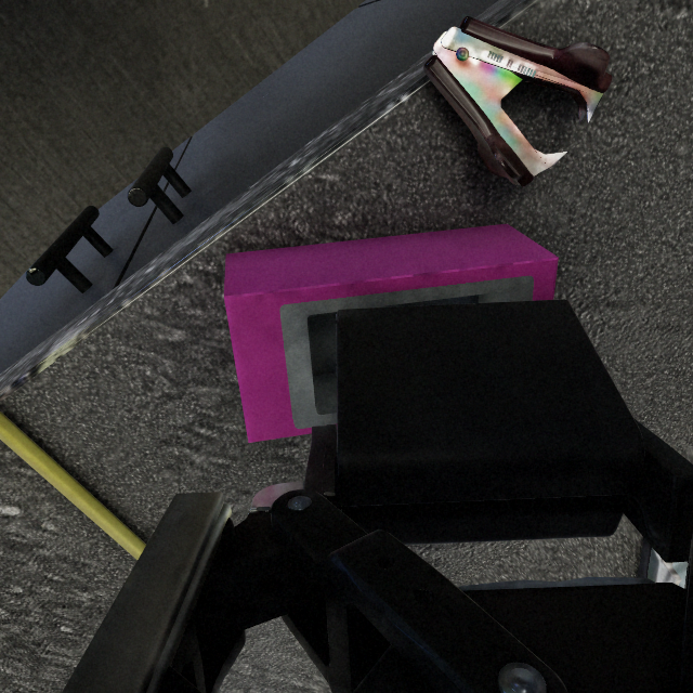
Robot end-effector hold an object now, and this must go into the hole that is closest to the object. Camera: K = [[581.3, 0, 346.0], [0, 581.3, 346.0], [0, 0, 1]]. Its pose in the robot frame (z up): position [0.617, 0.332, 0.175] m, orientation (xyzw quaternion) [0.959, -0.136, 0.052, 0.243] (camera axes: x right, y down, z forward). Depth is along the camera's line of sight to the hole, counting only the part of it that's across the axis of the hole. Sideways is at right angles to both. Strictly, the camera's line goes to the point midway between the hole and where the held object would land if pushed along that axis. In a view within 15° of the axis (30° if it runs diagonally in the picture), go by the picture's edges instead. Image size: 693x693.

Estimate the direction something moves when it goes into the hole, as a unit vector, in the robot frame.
[0.00, 0.00, -1.00]
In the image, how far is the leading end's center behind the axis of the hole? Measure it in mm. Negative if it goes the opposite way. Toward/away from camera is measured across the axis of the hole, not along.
-5
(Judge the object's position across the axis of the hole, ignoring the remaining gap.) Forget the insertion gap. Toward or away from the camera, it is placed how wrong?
Too much toward the camera
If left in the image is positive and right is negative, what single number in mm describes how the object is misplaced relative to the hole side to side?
-11 mm
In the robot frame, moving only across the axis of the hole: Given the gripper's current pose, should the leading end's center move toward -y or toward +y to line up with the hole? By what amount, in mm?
8 mm -y
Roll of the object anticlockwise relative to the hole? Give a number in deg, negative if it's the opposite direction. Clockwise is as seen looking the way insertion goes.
0
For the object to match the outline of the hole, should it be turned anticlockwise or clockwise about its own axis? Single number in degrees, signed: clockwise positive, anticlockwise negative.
0
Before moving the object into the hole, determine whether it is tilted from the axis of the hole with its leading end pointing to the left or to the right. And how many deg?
13 degrees right
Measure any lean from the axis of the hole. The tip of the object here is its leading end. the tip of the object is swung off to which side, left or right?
right
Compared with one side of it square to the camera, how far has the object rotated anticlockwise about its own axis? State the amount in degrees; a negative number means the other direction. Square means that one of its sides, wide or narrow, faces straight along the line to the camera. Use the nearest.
-15
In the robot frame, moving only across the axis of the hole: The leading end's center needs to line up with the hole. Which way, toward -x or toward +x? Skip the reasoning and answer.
-x
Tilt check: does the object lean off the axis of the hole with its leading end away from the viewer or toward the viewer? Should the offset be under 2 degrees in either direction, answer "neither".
Toward
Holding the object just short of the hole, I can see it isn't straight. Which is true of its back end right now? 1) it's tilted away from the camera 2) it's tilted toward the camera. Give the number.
1
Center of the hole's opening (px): (411, 354)
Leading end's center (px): (448, 354)
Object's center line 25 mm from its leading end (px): (461, 408)
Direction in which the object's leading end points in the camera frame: [-0.02, -0.62, 0.78]
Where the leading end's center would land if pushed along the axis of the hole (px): (430, 328)
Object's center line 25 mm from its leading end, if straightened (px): (476, 394)
